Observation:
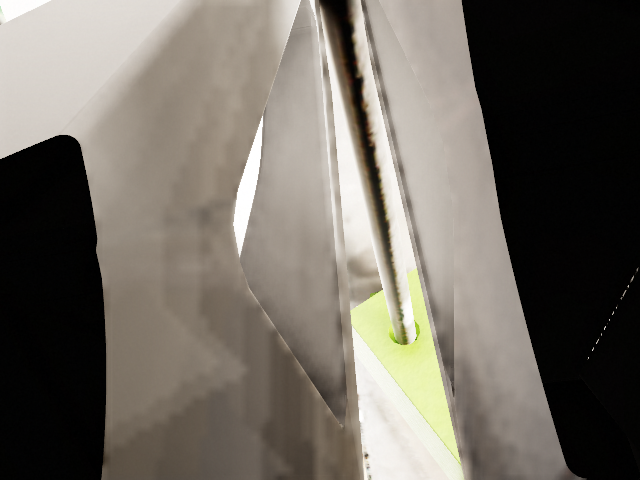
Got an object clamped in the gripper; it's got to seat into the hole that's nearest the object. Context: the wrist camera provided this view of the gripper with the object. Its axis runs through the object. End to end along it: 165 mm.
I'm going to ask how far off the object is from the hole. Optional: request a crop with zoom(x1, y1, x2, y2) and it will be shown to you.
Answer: zoom(340, 260, 470, 390)
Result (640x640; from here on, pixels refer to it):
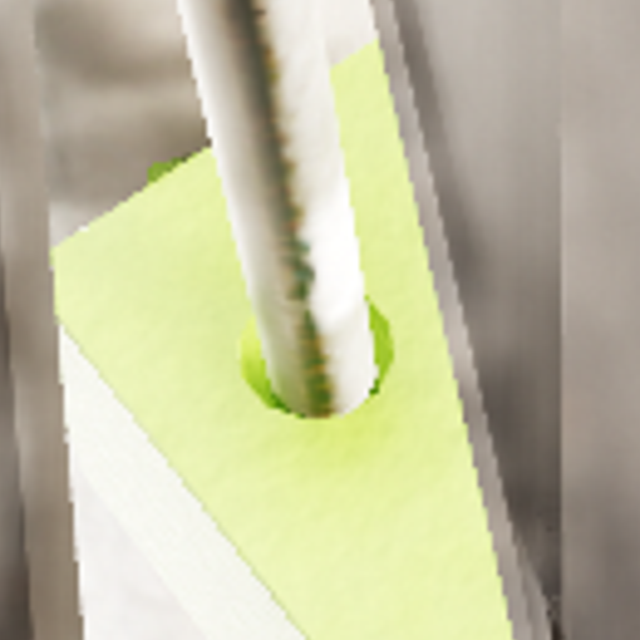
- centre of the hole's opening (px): (315,349)
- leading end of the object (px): (322,369)
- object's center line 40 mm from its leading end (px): (266,85)
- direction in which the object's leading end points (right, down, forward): [0.20, 0.52, 0.83]
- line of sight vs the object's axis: 22 degrees
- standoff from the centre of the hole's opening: 3.4 mm
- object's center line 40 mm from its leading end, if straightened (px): (264,20)
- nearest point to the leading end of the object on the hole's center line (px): (311,324)
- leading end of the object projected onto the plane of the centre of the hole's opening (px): (326,393)
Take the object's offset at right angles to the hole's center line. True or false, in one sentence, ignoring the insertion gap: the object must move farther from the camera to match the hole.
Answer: True, it must move farther from the camera.
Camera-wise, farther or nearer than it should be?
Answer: Nearer
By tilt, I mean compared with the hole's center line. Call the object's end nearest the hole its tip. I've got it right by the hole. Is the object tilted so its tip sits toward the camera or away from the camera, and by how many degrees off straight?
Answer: Tip away from the camera, 6°
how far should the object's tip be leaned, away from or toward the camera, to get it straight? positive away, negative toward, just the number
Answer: -6°
